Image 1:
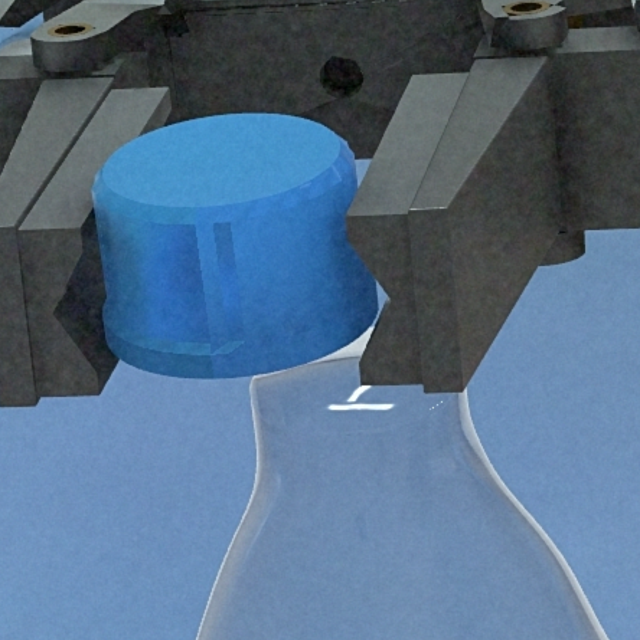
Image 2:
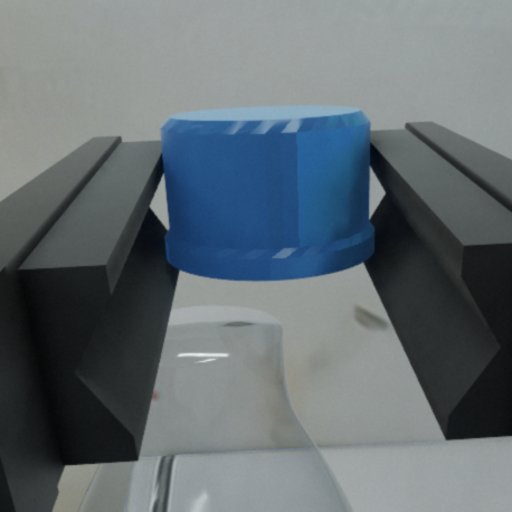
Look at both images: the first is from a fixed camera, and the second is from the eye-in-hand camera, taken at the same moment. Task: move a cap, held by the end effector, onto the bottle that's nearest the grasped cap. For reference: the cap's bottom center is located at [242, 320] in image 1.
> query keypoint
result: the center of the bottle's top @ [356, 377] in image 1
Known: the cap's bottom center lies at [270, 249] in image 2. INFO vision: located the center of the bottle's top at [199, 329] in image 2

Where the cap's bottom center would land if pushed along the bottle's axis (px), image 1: [253, 401]
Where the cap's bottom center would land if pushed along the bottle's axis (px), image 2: [273, 315]
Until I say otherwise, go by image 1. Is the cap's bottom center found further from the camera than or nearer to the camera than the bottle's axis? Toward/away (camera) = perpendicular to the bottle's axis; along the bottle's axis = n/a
Nearer
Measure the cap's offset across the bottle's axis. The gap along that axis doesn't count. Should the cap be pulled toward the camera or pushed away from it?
pushed
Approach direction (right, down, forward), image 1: [0.14, 0.87, 0.47]
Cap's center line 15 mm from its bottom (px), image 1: [227, 204]
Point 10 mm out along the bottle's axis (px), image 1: [346, 304]
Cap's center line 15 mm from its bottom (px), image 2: [266, 153]
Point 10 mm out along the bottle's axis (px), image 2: [194, 267]
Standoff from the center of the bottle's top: 11.1 mm
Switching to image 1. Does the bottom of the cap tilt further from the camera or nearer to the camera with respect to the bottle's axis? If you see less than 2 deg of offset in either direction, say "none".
Nearer
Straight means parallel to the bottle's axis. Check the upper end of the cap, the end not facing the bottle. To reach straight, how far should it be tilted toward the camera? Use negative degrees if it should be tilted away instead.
3.1°
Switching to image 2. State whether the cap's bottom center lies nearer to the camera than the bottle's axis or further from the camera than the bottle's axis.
Further
